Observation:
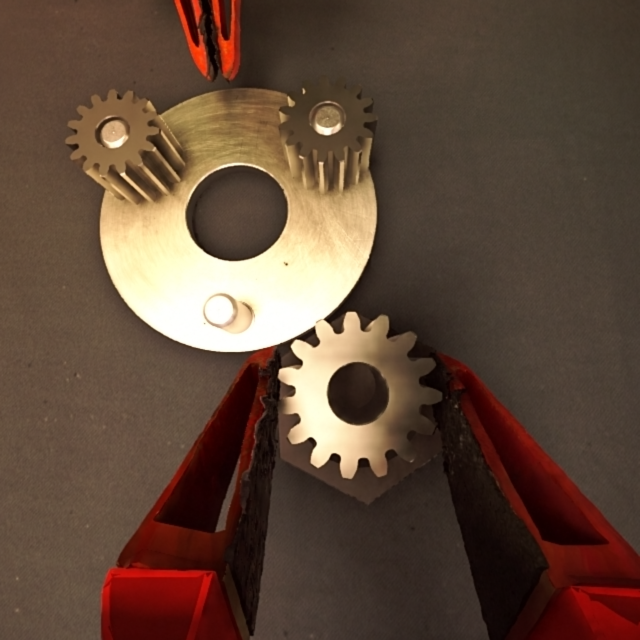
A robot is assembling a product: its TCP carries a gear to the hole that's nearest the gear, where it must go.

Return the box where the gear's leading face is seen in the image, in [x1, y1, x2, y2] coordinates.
[287, 320, 417, 451]
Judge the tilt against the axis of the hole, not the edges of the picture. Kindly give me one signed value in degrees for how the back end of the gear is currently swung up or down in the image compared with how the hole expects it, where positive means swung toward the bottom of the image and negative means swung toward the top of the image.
+3°
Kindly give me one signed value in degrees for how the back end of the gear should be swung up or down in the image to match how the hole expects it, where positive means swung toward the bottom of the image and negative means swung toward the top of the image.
-3°
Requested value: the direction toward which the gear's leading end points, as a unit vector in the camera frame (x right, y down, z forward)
[0.04, 0.10, 0.99]
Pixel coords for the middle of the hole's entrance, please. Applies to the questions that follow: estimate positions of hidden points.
(358, 403)
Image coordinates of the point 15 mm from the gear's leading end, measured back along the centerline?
(355, 389)
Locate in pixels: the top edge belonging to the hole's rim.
(357, 341)
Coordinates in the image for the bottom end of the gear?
(352, 384)
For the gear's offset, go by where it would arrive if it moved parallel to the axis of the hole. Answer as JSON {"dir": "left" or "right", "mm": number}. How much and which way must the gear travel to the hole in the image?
{"dir": "right", "mm": 3}
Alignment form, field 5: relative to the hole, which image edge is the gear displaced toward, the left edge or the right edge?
Left edge
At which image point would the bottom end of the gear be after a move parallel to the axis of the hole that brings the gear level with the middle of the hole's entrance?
(350, 383)
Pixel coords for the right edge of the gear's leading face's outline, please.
(417, 385)
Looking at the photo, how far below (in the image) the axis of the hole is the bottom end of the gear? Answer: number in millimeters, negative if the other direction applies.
-7
